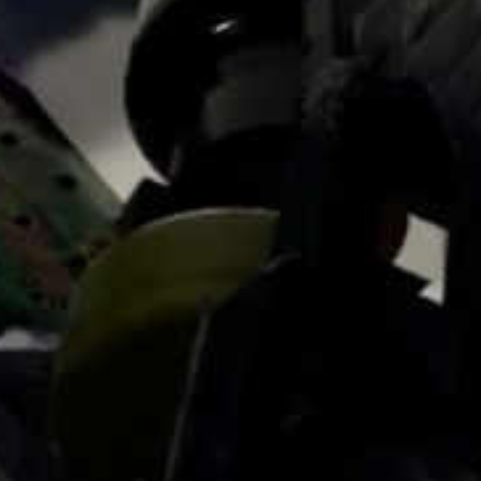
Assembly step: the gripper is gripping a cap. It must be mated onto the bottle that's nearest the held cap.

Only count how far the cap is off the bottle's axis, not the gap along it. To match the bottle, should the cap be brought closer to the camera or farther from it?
Farther
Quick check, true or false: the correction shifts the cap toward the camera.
False
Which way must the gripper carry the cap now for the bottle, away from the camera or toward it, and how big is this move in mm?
Away from the camera, 4.9 mm.
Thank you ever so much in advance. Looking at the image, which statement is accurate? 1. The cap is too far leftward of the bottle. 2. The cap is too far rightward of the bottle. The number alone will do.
1
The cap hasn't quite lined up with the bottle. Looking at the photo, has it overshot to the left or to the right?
It has overshot to the left.
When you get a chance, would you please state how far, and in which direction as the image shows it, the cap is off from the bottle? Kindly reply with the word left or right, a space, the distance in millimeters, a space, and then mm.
left 4.8 mm
